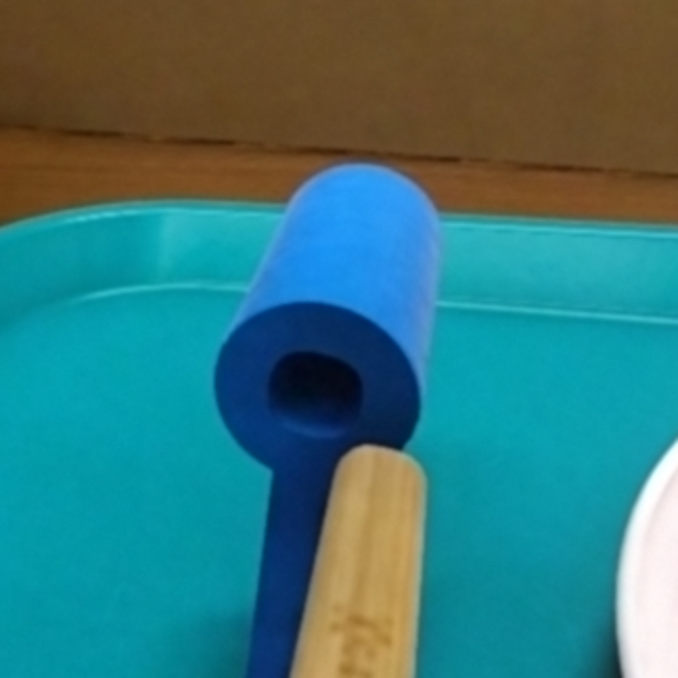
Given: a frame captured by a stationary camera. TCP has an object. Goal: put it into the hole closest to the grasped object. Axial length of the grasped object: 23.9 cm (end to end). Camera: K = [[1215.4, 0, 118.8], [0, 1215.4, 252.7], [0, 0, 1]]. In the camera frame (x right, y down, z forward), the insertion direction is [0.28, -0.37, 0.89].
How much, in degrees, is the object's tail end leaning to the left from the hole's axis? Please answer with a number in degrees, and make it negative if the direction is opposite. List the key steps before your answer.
Leading end at [379, 481]
10 mm back along its center line: [369, 551]
If it were straight, that would be at [366, 555]
The difference has a component of 2.0 px to the right
At about 14.32 px/mm, that's 2.0 / 14.32 = 0.1 mm
Its tail end leans asin(0.1 / 10) = 1° that way, so its leading end points to the left
Answer: -1

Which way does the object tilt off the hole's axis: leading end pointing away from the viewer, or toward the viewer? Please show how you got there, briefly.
If it were straight, the object would be seen about 32° from end-on
It's seen about 31° from end-on
Its tail end leans 32 - 31 = 1° toward the viewer, so its leading end points away from the viewer
Answer: Away

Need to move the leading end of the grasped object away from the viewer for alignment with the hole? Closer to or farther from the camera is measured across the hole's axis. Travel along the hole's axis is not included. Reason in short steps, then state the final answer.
Leading end at [379, 481], hole at [314, 395]
Gap along the axis ≈ 8.0 mm
Pushed straight in, it lands at [388, 430]
Its miss has a component of 16.3 px away from the viewer
Scale that way ≈ 10.18 px/mm
Offset = 16.3 / 10.18 = 1.6 mm
Answer: No

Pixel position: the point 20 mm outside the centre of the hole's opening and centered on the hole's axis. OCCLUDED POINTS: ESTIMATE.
[274, 527]

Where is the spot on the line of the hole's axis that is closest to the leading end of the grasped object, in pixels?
[300, 442]
